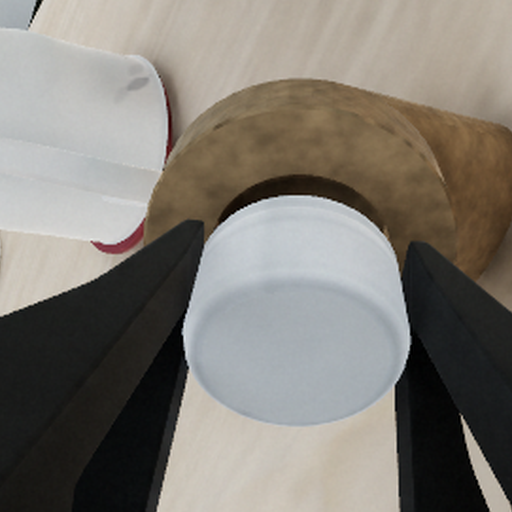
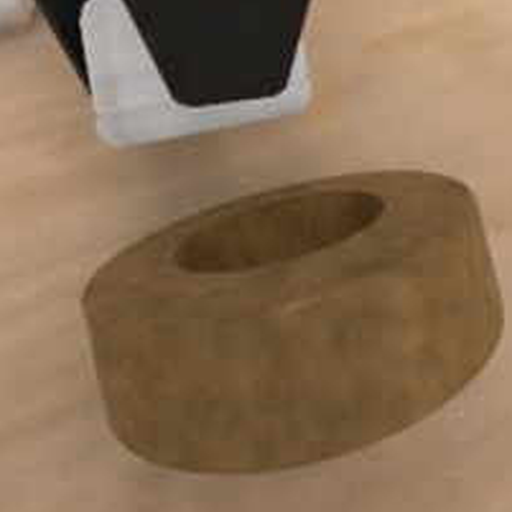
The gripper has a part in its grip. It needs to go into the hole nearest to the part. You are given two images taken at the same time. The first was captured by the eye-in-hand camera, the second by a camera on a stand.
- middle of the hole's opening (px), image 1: [300, 255]
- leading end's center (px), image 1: [298, 271]
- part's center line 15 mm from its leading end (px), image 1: [296, 330]
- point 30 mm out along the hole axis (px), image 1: [297, 353]
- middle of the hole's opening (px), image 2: [278, 225]
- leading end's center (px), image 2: [211, 128]
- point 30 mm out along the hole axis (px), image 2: [235, 45]
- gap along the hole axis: 18 mm
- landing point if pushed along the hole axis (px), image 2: [238, 244]
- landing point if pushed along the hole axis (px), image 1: [300, 218]
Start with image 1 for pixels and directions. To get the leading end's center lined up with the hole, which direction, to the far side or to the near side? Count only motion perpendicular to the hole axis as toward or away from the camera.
far side
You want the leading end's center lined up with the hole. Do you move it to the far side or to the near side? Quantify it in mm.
far side, 8 mm
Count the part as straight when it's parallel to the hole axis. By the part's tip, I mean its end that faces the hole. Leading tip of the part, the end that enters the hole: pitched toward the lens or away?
Toward the lens
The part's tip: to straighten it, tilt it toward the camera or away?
Away, by 4°.
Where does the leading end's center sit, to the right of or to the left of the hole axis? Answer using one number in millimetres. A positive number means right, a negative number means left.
0
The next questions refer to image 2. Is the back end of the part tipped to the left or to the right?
right
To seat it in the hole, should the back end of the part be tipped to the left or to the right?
left
